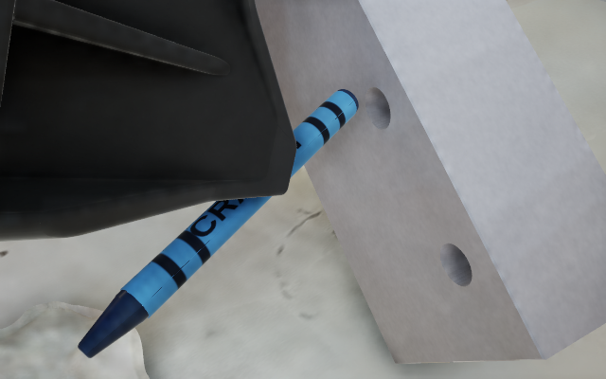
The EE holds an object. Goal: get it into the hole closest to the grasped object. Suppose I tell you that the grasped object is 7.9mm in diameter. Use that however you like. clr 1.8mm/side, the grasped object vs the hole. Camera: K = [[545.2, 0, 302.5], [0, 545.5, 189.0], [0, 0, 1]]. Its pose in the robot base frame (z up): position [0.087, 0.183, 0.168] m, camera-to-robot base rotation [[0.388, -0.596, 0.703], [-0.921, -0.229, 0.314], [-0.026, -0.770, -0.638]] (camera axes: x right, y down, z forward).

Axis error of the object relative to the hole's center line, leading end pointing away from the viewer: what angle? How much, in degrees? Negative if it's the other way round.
+15.1
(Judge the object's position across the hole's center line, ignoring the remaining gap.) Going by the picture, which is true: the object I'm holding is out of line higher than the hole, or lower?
higher
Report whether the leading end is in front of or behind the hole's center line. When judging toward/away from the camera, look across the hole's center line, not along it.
behind
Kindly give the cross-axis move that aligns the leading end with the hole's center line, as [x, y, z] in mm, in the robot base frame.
[-3.0, -3.8, -1.9]
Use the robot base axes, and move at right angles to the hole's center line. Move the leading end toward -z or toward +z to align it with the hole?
-z
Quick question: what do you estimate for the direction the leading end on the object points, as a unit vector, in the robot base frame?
[0.96, -0.25, 0.13]
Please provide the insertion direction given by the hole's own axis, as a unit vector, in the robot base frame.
[0.79, -0.62, 0.00]
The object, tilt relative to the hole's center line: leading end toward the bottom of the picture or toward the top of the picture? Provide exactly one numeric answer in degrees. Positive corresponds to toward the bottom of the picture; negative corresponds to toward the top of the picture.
-19.8
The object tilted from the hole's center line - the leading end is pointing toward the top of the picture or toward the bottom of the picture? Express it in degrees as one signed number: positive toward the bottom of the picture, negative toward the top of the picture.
-19.8
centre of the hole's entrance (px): (377, 108)
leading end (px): (347, 100)
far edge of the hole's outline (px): (366, 111)
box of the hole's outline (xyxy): [365, 87, 390, 129]
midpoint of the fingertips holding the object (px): (273, 161)
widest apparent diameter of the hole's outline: 44 px
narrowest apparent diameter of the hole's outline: 23 px
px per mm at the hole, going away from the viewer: 2.0
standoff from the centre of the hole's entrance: 6.2 mm
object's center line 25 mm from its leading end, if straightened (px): (262, 127)
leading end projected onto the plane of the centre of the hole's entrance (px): (367, 94)
